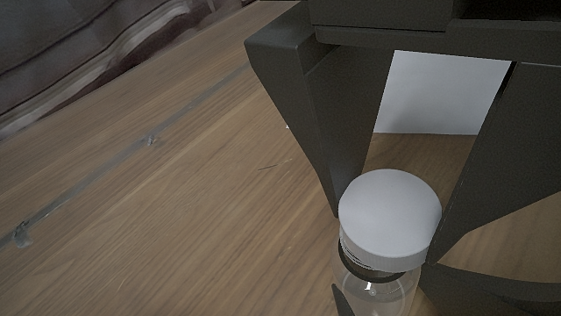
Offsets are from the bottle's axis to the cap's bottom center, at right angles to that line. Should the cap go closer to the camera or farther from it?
Farther
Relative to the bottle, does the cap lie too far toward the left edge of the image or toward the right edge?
It lies too far toward the right edge.
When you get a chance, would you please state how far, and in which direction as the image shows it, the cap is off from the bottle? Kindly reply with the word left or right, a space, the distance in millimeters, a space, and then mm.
right 6 mm
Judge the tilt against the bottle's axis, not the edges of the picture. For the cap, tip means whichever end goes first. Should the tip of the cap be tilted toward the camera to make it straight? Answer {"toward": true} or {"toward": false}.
{"toward": true}
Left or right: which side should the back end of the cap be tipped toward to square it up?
Right
